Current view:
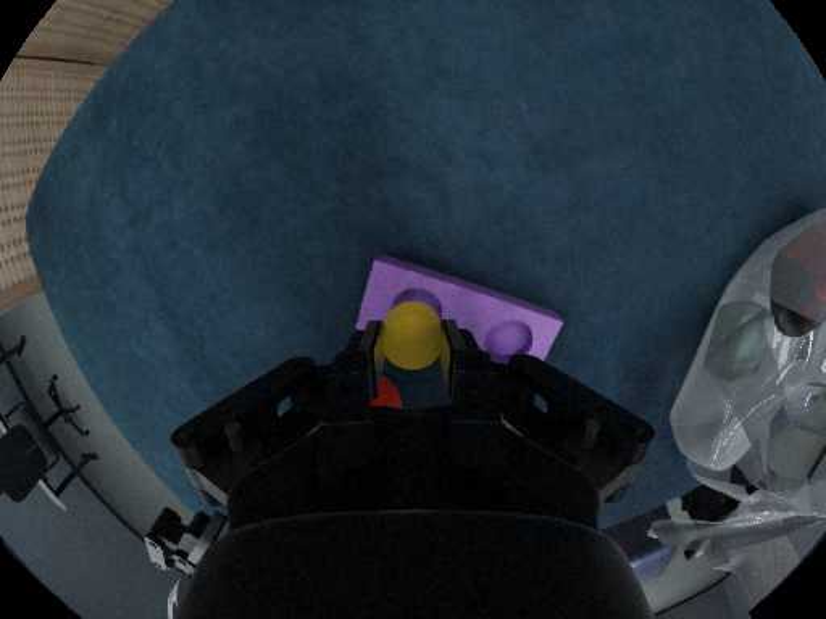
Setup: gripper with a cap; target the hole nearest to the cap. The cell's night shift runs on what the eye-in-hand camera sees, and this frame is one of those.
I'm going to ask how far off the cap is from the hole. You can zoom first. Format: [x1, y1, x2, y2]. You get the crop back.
[350, 240, 520, 410]
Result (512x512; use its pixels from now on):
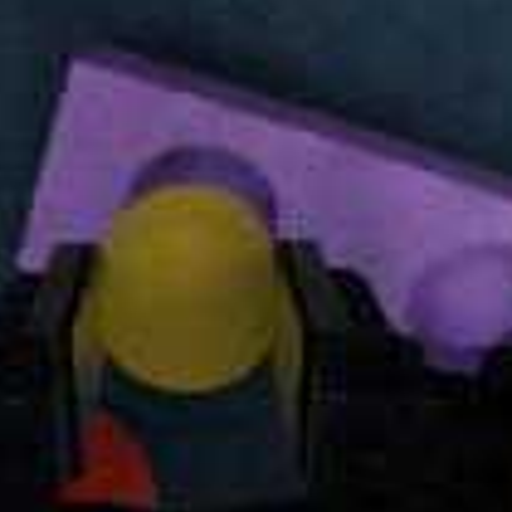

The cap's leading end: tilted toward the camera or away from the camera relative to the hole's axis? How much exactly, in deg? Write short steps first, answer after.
If it were straight, the cap would be seen about 26° from end-on
It's seen about 25° from end-on
Its rear end leans 26 - 25 = 1° toward the camera, so its leading end points away from the camera
Answer: 1° away

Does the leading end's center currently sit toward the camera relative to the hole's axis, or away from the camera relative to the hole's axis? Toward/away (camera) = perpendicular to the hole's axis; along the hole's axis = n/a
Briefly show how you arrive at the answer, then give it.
Leading end at [188, 264], hole at [200, 221]
Gap along the axis ≈ 29.7 mm
Pushed straight in, it lands at [201, 199]
Its miss has a component of 21.4 px toward the camera
Scale that way ≈ 4.62 px/mm
Offset = 21.4 / 4.62 = 4.6 mm
Answer: Toward

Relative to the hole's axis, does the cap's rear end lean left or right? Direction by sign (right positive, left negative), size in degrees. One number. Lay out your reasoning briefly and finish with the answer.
Leading end at [188, 264]
10 mm back along its center line: [187, 291]
If it were straight, that would be at [183, 291]
The difference has a component of 4.1 px right
At about 6.19 px/mm, that's 4.1 / 6.19 = 0.7 mm
Its rear end leans asin(0.7 / 10) = 4° that way, so its leading end points left
Answer: 4
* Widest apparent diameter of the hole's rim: 161 px
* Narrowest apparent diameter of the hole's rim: 147 px
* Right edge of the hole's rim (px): [279, 235]
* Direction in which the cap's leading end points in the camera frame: [0.01, -0.37, 0.93]
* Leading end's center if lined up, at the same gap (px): [187, 289]
